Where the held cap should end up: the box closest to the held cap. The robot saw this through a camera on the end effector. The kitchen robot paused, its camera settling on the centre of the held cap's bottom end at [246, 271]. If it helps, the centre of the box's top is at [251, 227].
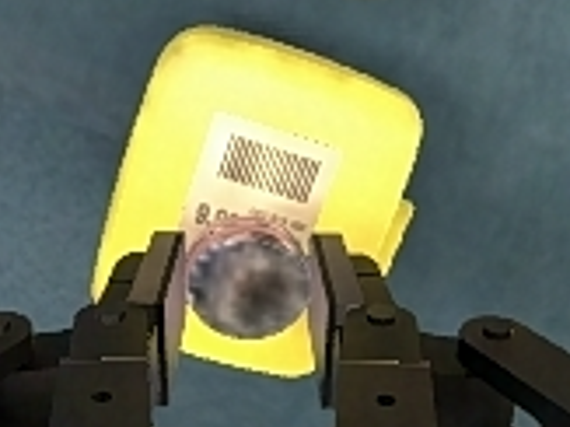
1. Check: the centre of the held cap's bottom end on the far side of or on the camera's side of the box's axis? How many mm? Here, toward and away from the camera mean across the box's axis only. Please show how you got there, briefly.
Leading end at [246, 271], box at [251, 227]
Gap along the axis ≈ 23.3 mm
Pushed straight on, it lands at [246, 231]
Its miss has a component of 4.4 px away from the camera
Scale that way ≈ 3.6 px/mm
Offset = 4.4 / 3.6 = 1.2 mm
=> far side, 1.2 mm
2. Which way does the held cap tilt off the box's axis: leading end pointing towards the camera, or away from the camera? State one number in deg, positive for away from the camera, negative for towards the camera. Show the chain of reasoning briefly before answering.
If it were straight, the held cap would be seen about 26° from end-on
It's seen about 30° from end-on
Its rear end leans 30 - 26 = 4° away from the camera, so its leading end points towards the camera
=> -4
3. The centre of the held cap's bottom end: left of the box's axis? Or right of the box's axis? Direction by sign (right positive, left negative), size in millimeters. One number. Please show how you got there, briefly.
Leading end at [246, 271], box at [251, 227]
Gap along the axis ≈ 23.3 mm
Pushed straight on, it lands at [246, 231]
Its miss has a component of 5.2 px left
Scale that way ≈ 3.91 px/mm
Offset = 5.2 / 3.91 = 1.3 mm
=> -1.3
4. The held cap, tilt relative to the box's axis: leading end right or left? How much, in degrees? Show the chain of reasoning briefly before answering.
Leading end at [246, 271]
10 mm back along its center line: [245, 294]
If it were straight, that would be at [246, 291]
The difference has a component of 1.1 px left
At about 4.7 px/mm, that's 1.1 / 4.7 = 0.2 mm
Its rear end leans asin(0.2 / 10) = 1° that way, so its leading end points right
=> right, 1 degree
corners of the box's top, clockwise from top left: [182, 56], [409, 131], [309, 369], [105, 311]
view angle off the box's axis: 22 degrees
